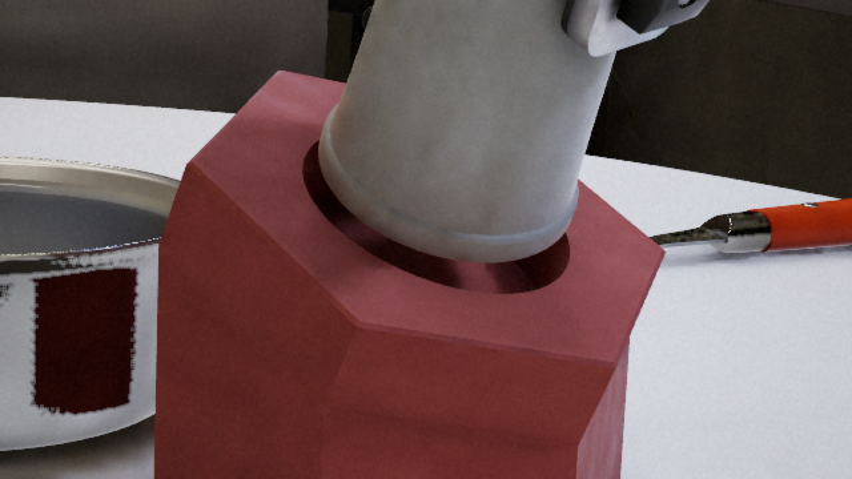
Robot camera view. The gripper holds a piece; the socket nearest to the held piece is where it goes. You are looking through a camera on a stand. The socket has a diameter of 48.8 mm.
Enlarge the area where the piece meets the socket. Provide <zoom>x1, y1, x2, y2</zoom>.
<zoom>250, 0, 710, 460</zoom>
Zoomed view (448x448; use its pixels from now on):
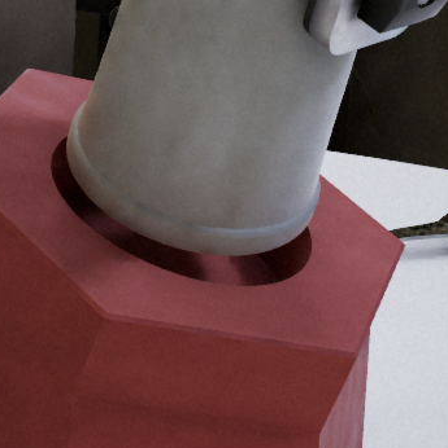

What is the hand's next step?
Tilt the piece's tail end 4° right and 6° away from the camera, pivoting on its leading end. Then slide it straight in.

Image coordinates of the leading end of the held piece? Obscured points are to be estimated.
(189, 178)

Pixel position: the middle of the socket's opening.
(182, 201)

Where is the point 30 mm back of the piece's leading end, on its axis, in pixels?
(235, 36)

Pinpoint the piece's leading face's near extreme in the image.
(161, 247)

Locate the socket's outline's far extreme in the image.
(206, 144)

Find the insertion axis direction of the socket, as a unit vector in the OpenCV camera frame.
[-0.33, 0.81, 0.49]

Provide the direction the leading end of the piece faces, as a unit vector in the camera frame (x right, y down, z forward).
[-0.25, 0.78, 0.58]

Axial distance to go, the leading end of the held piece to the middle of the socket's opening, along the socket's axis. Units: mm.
4.3 mm

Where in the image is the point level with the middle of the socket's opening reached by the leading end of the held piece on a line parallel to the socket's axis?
(181, 198)

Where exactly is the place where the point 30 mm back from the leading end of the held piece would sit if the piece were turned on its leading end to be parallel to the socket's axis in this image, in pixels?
(249, 32)

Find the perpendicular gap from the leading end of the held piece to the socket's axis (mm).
1.1 mm
